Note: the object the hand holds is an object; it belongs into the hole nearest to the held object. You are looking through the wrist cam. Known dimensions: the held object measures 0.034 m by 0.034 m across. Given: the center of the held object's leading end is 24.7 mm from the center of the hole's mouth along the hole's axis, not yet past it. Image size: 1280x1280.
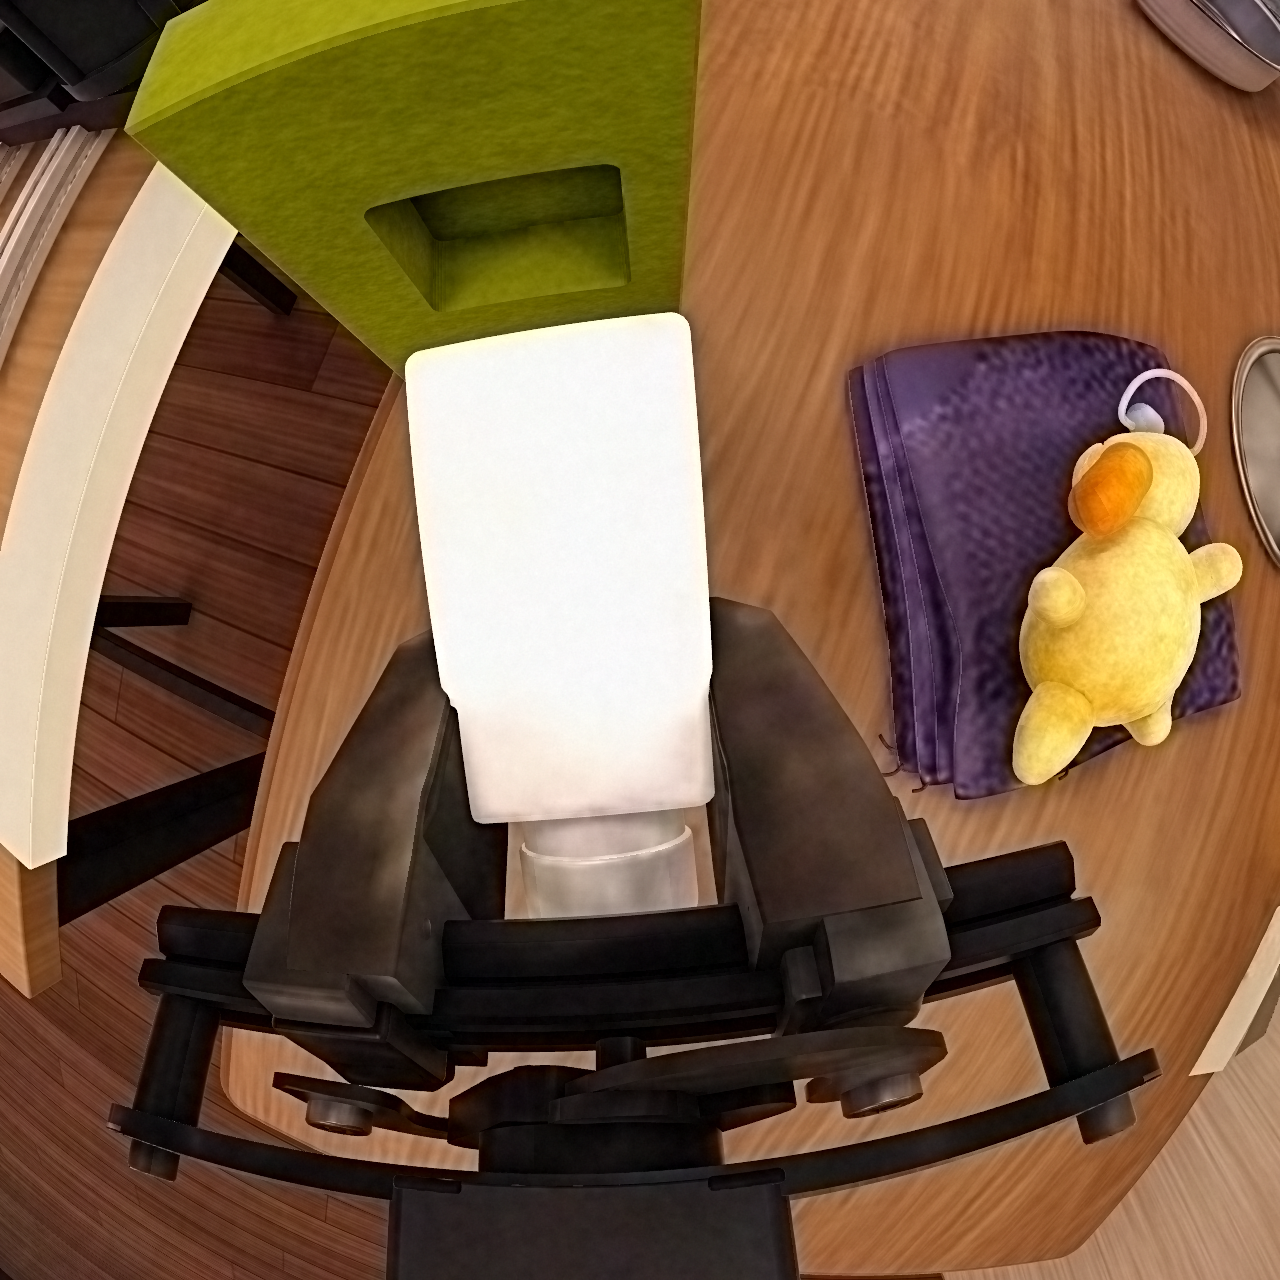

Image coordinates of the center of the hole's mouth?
(511, 247)

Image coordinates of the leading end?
(561, 385)

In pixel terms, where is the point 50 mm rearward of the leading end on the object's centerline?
(596, 756)

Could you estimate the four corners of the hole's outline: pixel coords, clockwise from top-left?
(358, 210), (621, 162), (631, 285), (436, 314)

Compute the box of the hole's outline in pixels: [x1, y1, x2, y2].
[358, 162, 631, 314]

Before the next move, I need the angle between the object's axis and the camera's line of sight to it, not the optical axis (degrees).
63°

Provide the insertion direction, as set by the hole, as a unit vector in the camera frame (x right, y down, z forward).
[-0.09, -1.00, -0.03]

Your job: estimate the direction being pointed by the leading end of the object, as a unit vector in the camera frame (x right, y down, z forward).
[-0.10, -0.99, 0.08]

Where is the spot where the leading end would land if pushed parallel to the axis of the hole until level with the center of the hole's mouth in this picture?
(552, 237)

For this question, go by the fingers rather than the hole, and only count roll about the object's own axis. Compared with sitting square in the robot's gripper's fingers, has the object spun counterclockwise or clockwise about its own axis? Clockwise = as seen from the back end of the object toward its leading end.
Counterclockwise

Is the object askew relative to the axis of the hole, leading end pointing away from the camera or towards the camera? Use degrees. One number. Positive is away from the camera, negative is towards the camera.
+6

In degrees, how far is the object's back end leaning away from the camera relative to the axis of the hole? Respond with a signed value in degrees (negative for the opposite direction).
-6

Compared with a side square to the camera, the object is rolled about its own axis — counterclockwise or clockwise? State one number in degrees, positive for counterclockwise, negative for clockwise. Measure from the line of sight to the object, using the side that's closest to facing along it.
+7

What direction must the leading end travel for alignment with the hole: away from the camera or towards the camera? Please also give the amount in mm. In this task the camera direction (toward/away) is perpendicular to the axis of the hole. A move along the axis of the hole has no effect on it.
Away, 2.1 mm

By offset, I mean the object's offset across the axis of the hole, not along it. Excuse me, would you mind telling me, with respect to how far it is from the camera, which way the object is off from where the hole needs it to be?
Too near the camera

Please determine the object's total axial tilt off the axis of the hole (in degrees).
6°
